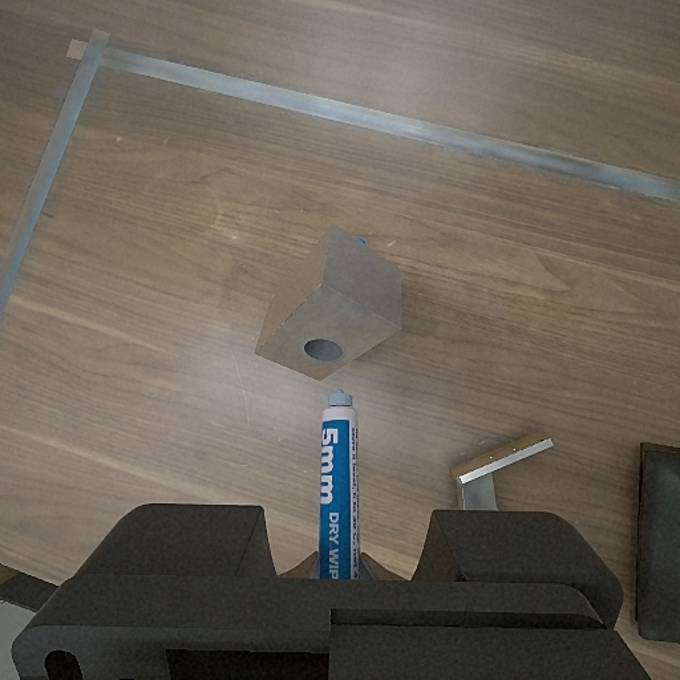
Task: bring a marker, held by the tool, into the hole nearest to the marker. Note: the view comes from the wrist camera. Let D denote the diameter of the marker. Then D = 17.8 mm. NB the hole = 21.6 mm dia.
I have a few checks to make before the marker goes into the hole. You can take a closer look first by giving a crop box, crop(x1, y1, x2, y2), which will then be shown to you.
crop(190, 280, 450, 540)
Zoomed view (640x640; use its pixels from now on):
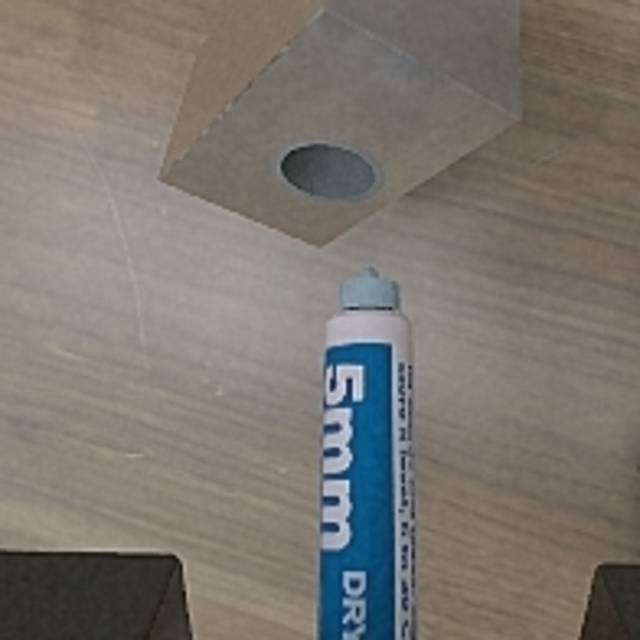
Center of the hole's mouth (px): [327, 172]
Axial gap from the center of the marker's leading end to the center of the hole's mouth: 22.0 mm
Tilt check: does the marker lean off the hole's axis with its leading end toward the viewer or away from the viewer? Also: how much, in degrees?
Toward, 10.0 degrees
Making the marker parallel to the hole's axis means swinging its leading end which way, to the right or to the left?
Right
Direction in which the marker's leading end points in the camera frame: [0.00, -0.90, 0.43]
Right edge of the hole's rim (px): [374, 179]
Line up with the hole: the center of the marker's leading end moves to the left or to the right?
Left
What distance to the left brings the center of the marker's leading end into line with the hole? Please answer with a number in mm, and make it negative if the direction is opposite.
11.9
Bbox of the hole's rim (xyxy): [280, 144, 374, 198]
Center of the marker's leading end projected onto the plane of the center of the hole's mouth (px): [379, 180]
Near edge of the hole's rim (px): [330, 145]
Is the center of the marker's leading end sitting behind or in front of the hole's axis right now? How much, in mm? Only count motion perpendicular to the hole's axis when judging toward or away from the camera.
Behind, 0.1 mm
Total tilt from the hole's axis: 11.9 degrees
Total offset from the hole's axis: 11.9 mm
